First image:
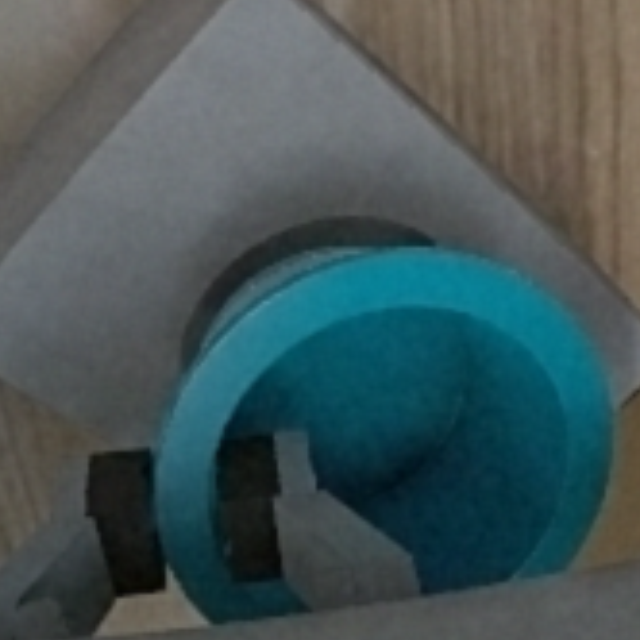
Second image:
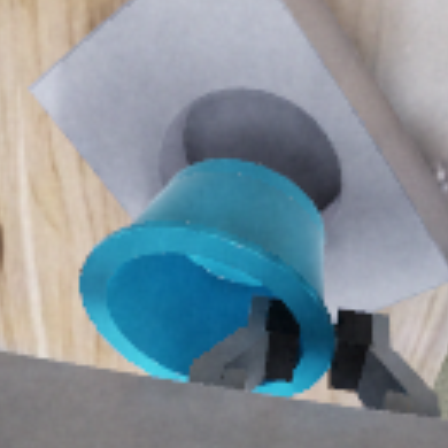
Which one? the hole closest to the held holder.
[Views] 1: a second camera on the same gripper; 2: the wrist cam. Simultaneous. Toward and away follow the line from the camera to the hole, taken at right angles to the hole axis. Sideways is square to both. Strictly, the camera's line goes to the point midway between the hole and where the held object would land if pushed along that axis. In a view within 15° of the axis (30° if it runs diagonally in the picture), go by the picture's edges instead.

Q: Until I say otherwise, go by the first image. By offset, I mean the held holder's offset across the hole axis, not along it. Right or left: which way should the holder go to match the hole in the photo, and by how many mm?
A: Right, 2 mm

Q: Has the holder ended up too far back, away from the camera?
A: No

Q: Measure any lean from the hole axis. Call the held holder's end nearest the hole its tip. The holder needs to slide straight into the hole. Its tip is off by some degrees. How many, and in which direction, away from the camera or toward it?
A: 13 degrees, away from the camera.

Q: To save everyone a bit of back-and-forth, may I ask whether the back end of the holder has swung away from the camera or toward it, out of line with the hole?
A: Toward
